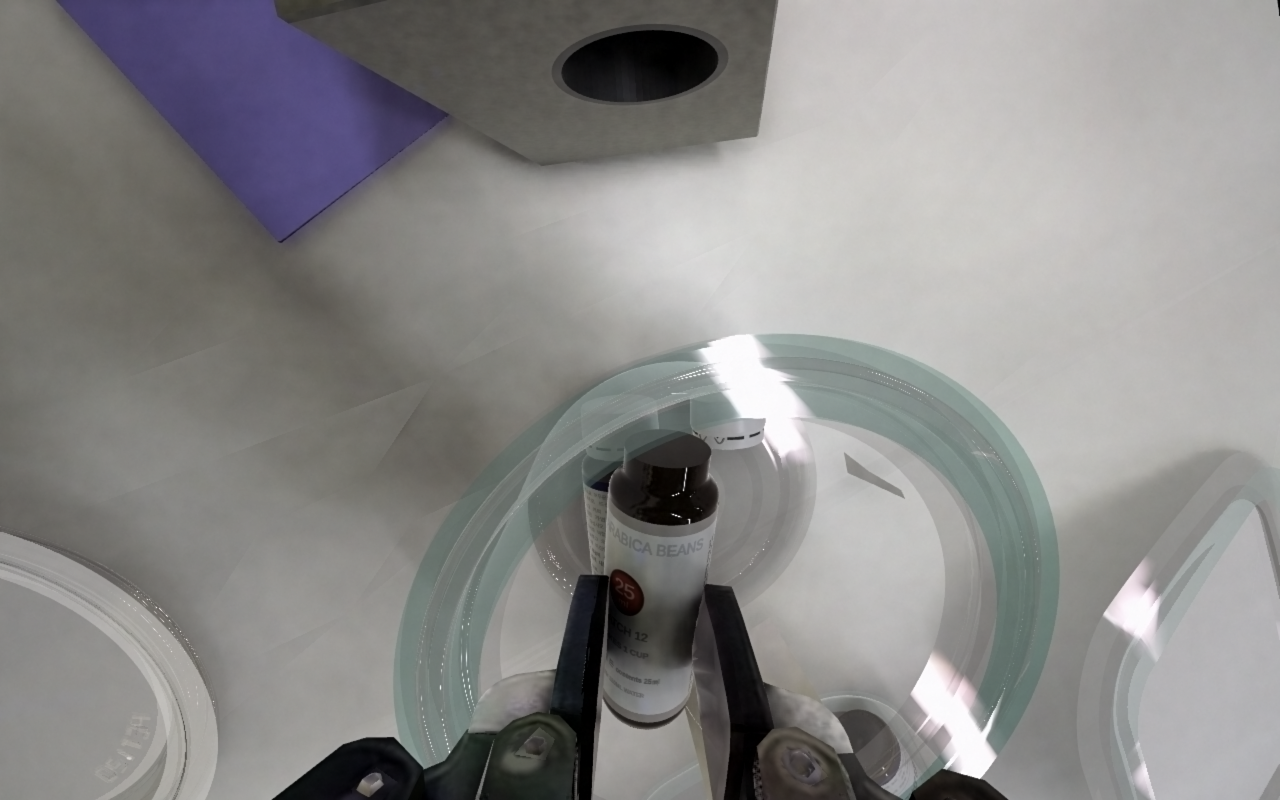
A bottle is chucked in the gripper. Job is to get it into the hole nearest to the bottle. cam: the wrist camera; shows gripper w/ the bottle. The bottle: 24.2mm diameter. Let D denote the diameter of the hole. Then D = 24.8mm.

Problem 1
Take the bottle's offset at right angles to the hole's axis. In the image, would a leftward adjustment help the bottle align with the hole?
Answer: Yes
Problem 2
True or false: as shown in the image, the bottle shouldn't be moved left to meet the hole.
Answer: False
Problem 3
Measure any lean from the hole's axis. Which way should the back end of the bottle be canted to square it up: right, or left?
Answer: It should be canted right.
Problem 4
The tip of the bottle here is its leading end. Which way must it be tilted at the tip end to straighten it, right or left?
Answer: left
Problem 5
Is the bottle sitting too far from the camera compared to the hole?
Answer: Yes
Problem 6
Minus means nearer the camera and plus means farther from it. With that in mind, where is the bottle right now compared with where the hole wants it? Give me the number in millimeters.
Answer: +7.4 mm
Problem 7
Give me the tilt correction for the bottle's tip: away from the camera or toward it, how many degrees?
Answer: Away from the camera, 6°
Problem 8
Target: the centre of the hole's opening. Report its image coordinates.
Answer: (639, 72)
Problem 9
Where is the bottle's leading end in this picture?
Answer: (667, 447)
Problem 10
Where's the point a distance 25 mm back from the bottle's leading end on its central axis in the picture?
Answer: (658, 545)
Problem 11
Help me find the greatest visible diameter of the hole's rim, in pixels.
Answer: 157
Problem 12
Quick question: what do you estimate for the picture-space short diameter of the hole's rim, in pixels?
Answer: 70
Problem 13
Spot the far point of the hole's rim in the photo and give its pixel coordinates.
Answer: (641, 101)
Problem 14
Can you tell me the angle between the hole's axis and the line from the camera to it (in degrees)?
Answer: 69
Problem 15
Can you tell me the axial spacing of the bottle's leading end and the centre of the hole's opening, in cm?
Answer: 6.63
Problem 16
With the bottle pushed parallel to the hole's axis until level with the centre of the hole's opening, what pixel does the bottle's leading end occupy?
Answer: (645, 90)
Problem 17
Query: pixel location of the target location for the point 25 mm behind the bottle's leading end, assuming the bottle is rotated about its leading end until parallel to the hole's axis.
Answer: (674, 552)
